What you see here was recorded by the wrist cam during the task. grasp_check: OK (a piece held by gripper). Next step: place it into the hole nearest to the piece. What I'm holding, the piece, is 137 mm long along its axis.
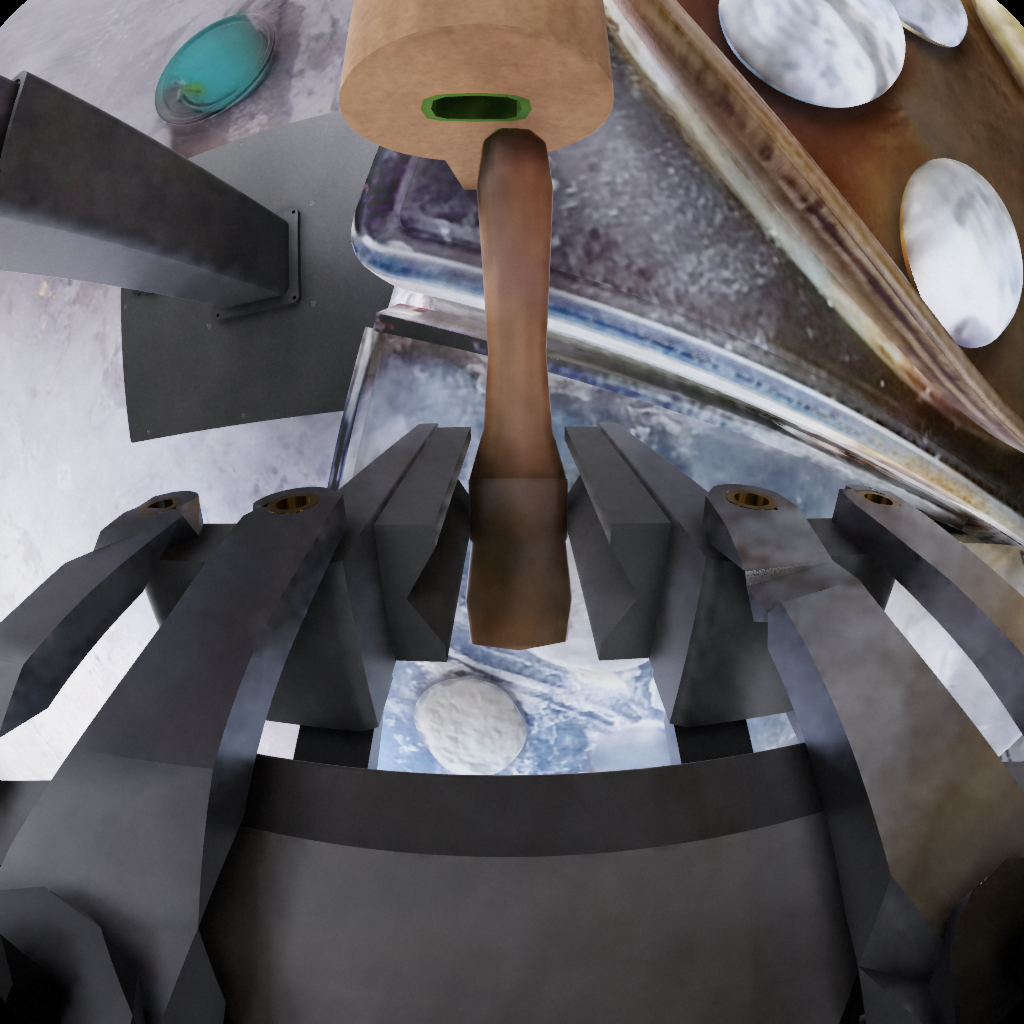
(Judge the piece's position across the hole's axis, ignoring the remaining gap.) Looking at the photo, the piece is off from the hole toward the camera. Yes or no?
Yes
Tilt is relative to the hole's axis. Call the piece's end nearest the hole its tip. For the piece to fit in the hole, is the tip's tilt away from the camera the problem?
Yes
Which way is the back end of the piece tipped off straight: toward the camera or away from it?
The back end is tipped toward the camera.
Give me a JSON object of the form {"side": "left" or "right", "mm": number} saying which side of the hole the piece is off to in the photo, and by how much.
{"side": "right", "mm": 11}
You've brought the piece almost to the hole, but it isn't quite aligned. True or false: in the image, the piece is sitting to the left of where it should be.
False
